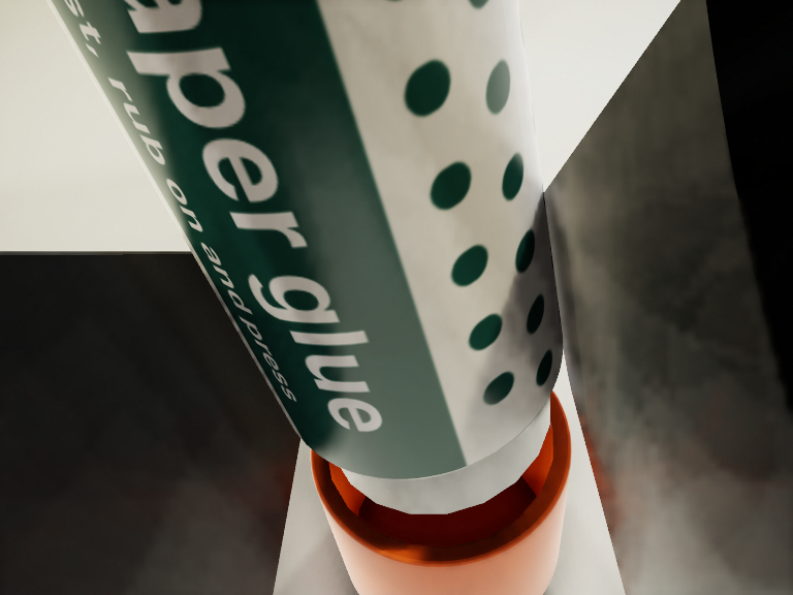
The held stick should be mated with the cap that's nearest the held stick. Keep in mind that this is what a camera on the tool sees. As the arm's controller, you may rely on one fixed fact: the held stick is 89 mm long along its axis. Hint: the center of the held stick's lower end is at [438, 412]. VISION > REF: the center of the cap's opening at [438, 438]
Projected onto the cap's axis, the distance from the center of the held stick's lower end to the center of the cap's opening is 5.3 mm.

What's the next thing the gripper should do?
Tilt the held stick's rear end 7.2 degrees right and 2.8 degrees to the near side, pivoting on its leading end. Then push it straight in.
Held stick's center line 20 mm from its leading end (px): [395, 285]
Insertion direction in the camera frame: [0.10, 0.64, 0.77]
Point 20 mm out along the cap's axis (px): [425, 327]
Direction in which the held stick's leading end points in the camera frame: [0.22, 0.65, 0.72]
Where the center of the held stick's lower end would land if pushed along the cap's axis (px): [440, 437]
